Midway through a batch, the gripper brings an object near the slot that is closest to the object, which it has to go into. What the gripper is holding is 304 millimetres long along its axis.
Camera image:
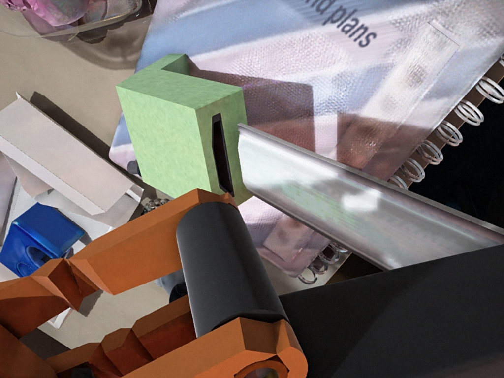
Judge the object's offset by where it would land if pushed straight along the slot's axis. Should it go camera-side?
No.
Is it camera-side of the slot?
Yes.
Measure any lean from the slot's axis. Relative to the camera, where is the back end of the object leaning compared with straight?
Toward the camera
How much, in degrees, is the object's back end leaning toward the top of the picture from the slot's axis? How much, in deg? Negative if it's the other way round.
-4
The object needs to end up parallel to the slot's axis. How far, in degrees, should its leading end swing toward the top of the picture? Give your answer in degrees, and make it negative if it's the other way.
-4
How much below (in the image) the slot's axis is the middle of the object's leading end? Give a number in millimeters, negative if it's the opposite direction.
-3.0
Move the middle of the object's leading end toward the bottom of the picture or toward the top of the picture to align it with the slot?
Down
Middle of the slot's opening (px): (221, 160)
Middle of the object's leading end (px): (243, 160)
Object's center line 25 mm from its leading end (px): (286, 182)
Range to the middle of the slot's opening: 18.4 cm
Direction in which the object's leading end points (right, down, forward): [-0.62, -0.35, 0.70]
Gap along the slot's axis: 13.7 mm
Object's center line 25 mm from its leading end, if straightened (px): (291, 178)
